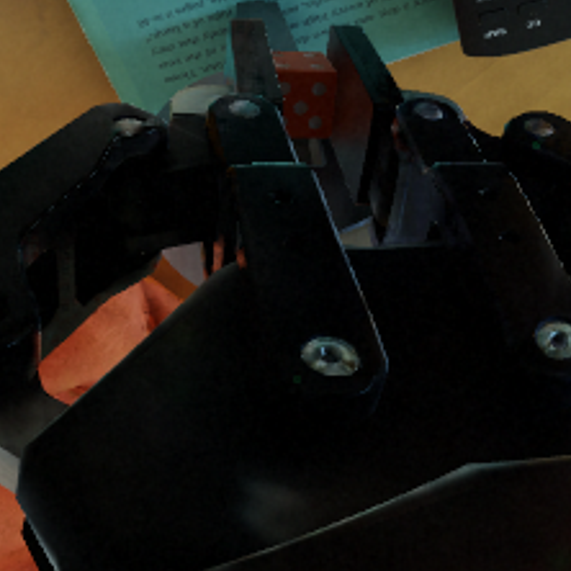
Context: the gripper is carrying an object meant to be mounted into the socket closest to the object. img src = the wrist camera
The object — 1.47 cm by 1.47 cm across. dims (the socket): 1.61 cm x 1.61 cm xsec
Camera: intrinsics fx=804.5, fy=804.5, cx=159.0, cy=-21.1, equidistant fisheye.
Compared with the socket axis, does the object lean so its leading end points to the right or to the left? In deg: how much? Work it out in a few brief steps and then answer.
Leading end at (290, 125)
10 mm back along its center line: (295, 81)
If it were straight, that would be at (293, 88)
The difference has a component of 1.3 px to the right
At about 4.76 px/mm, that's 1.3 / 4.76 = 0.3 mm
Its rear end leans asin(0.3 / 10) = 2° that way, so its leading end points to the left
Final answer: left, 2°

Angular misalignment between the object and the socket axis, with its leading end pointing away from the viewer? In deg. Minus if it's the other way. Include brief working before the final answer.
Leading end at (290, 125)
10 mm back along its center line: (295, 81)
If it were straight, that would be at (293, 88)
The difference has a component of 8.9 px away from the viewer
At about 2.86 px/mm, that's 8.9 / 2.86 = 3.1 mm
Its rear end leans asin(3.1 / 10) = 18° that way, so its leading end points toward the viewer
Final answer: -18

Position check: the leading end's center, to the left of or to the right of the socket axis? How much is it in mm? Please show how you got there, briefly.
Leading end at (290, 125), socket at (280, 140)
Gap along the axis ≈ 2.8 mm
Pushed straight in, it lands at (290, 135)
Its miss has a component of 9.3 px to the right
Scale that way ≈ 4.61 px/mm
Offset = 9.3 / 4.61 = 2.0 mm
Final answer: right, 2.0 mm

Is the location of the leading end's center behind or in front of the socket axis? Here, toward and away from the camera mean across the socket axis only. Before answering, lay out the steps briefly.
Leading end at (290, 125), socket at (280, 140)
Gap along the axis ≈ 2.8 mm
Pushed straight in, it lands at (290, 135)
Its miss has a component of 5.5 px away from the viewer
Scale that way ≈ 3.0 px/mm
Offset = 5.5 / 3.0 = 1.8 mm
Final answer: behind

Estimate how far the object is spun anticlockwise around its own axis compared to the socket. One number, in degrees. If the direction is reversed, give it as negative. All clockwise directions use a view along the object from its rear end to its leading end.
1

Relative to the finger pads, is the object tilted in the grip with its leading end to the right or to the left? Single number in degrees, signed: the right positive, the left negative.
0

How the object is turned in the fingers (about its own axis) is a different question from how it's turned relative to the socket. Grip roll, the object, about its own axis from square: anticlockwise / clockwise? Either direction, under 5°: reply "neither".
neither

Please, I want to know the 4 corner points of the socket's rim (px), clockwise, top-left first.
(240, 118), (312, 115), (322, 163), (245, 167)

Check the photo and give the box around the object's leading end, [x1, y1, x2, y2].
[253, 112, 330, 139]

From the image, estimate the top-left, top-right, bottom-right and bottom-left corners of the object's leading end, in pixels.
(253, 112), (317, 113), (330, 139), (261, 138)

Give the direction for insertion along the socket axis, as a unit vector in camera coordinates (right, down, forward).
[0.04, 0.87, 0.49]

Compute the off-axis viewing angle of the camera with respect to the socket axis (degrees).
49°

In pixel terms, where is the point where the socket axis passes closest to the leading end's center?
(281, 130)
